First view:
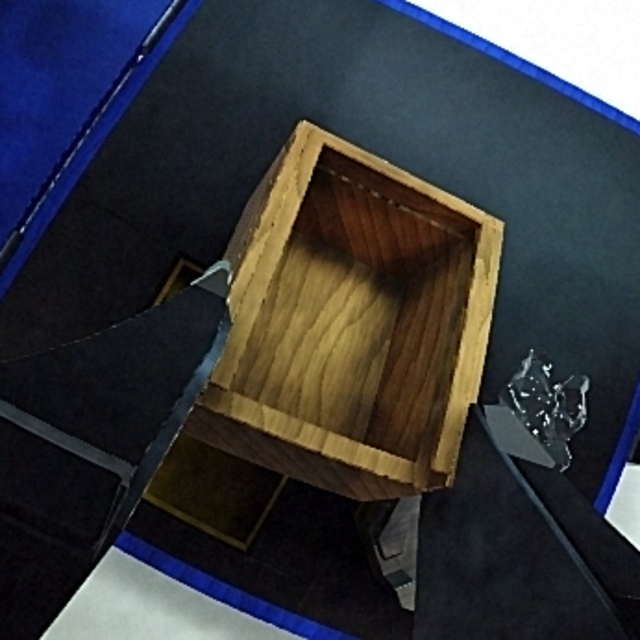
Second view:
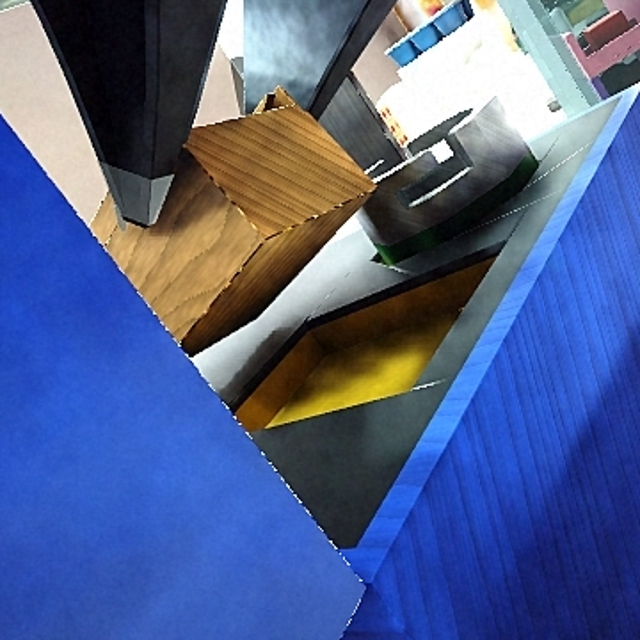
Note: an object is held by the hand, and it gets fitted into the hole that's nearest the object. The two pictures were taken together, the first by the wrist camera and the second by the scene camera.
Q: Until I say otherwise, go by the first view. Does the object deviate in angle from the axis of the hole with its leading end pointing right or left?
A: left
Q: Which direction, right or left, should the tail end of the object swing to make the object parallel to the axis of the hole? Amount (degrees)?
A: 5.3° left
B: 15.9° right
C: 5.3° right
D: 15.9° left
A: D
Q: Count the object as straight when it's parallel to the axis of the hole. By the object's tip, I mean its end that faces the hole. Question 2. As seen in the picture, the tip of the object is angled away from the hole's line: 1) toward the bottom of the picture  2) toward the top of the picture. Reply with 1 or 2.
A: 1
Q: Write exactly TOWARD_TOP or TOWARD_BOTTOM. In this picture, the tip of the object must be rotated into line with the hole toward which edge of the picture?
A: TOWARD_TOP
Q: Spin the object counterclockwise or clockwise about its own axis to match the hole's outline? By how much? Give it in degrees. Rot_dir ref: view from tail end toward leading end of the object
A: clockwise, 5.7°
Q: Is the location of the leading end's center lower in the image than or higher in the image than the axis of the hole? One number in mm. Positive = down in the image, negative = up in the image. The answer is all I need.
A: -12.8
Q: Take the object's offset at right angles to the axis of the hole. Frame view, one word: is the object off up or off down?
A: up
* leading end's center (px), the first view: [301, 347]
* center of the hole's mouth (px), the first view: [211, 405]
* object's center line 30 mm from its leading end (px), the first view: [367, 302]
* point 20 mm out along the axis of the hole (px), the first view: [207, 407]
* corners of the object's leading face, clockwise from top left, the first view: [247, 201], [419, 283], [361, 502], [149, 418]
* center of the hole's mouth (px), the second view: [342, 347]
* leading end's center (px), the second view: [260, 287]
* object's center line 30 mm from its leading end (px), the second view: [180, 194]
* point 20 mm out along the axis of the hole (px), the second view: [286, 266]
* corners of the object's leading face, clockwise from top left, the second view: [265, 239], [379, 187], [257, 318], [144, 386]
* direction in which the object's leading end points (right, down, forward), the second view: [0.63, 0.75, -0.20]
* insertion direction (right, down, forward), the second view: [0.58, 0.81, 0.13]
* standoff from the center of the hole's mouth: 16.1 mm
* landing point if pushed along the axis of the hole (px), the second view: [299, 343]
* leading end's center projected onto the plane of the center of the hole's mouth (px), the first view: [294, 352]
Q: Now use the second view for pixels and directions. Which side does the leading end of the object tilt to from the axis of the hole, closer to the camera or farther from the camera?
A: closer
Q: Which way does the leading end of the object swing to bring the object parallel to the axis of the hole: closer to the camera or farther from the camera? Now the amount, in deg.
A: farther, 18.4°
